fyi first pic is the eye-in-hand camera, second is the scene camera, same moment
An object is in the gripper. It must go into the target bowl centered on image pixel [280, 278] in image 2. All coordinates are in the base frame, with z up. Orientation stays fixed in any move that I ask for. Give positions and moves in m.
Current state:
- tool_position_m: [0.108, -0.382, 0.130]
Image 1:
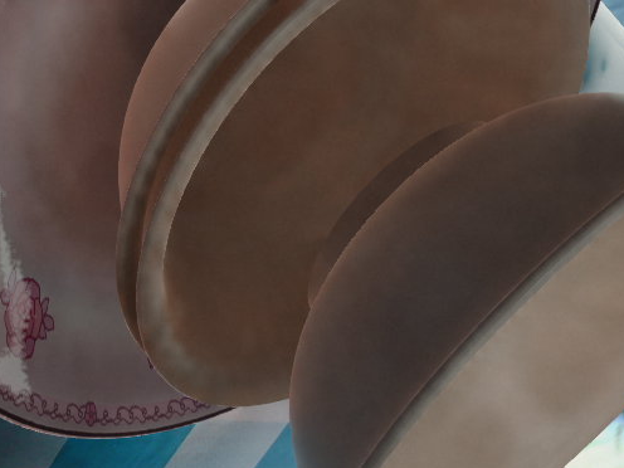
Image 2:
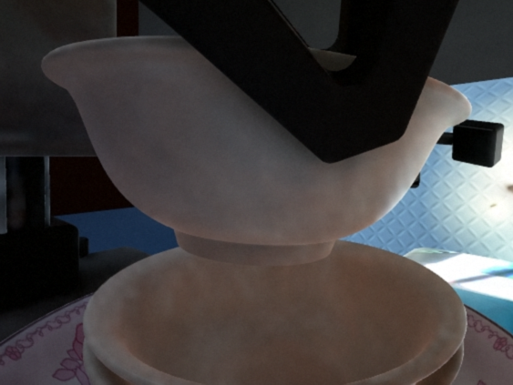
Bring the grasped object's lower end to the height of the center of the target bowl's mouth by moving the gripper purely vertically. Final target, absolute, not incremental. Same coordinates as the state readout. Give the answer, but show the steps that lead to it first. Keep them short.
Now at [0.108, -0.382, 0.130]
Move by [0.000, 0.000, -0.015]
x: 0.108 + 0.000 = 0.108
y: -0.382 + 0.000 = -0.382
z: 0.130 - 0.015 = 0.115
=> [0.108, -0.382, 0.115]
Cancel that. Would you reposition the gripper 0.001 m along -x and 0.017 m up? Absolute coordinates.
[0.107, -0.382, 0.147]
